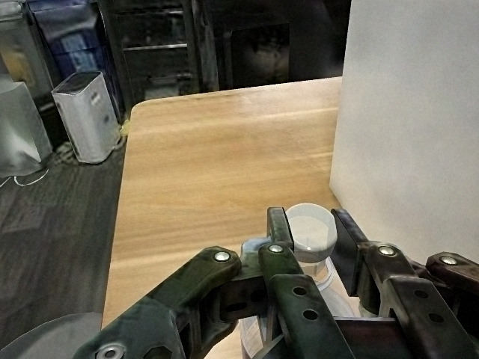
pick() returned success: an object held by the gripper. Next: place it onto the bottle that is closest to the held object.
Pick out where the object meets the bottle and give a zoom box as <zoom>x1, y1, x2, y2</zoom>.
<zoom>260, 180, 360, 280</zoom>
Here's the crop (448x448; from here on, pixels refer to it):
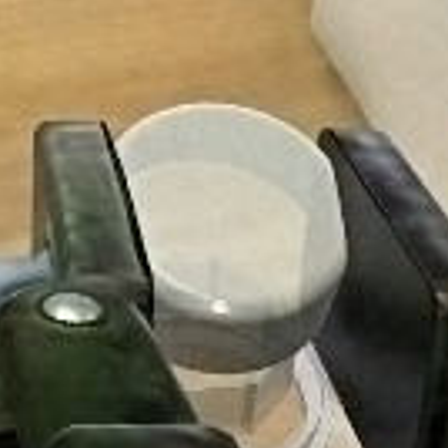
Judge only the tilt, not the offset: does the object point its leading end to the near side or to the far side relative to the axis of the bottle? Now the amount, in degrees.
11.6 deg to the far side
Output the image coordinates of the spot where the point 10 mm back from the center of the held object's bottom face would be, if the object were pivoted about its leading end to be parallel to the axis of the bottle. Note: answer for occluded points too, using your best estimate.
[214, 189]
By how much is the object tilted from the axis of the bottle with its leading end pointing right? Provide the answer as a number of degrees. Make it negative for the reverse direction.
-6.2
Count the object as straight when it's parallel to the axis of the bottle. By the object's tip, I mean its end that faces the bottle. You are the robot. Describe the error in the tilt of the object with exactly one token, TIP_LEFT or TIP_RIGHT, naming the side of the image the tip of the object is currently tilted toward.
TIP_LEFT
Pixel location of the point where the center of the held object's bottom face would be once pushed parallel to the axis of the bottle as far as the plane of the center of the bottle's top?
[204, 316]
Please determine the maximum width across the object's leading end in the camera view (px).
254
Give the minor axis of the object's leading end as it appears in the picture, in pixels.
207
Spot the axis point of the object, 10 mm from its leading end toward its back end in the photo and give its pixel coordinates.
[224, 206]
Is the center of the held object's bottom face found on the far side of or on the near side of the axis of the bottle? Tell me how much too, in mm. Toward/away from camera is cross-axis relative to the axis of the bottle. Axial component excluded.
0 mm
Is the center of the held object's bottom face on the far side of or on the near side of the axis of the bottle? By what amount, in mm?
0 mm
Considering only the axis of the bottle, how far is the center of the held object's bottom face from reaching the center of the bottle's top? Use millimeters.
8 mm
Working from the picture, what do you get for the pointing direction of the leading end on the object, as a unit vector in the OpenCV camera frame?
[-0.02, 0.66, 0.75]
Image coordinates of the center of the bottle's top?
[199, 317]
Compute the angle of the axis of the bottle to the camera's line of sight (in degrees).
43.1
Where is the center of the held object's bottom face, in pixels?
[208, 262]
